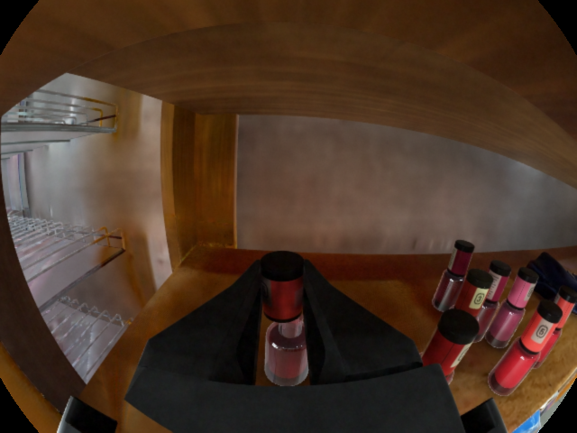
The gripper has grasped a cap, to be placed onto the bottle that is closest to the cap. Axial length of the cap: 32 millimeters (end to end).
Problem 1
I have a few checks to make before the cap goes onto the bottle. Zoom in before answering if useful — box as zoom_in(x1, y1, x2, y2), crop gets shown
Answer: zoom_in(230, 260, 330, 360)
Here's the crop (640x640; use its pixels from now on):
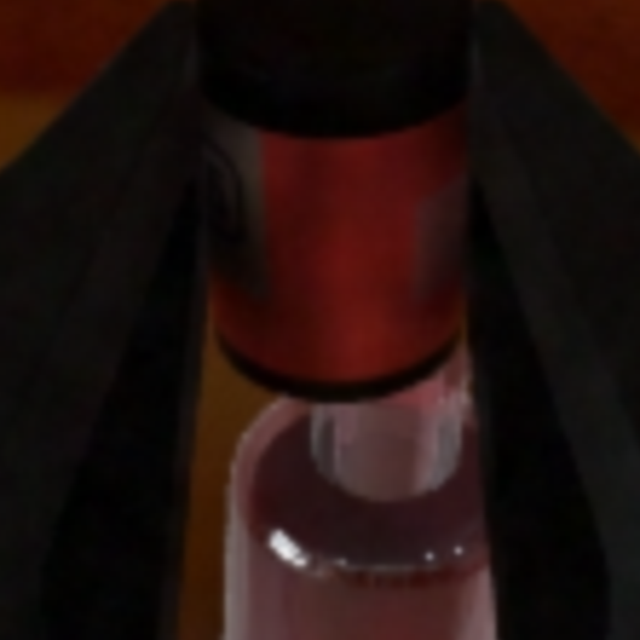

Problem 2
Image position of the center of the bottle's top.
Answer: [393, 358]

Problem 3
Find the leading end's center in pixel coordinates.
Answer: [337, 318]

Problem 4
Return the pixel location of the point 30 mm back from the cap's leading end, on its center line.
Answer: [334, 20]

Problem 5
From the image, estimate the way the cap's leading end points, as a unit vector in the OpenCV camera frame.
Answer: [0.00, 0.95, 0.30]

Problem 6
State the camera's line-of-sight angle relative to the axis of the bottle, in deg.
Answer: 49°

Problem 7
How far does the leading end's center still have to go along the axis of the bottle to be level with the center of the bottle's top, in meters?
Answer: 0.0021 m

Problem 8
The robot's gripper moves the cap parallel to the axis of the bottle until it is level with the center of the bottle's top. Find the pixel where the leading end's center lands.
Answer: [336, 337]

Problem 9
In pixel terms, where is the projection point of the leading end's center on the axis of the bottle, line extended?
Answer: [395, 339]

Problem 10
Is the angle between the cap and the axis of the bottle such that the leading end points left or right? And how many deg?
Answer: right, 3°

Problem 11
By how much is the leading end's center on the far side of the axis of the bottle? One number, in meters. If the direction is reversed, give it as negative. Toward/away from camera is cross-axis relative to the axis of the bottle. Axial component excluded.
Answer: 0.0023

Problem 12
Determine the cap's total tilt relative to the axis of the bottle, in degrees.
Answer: 3°
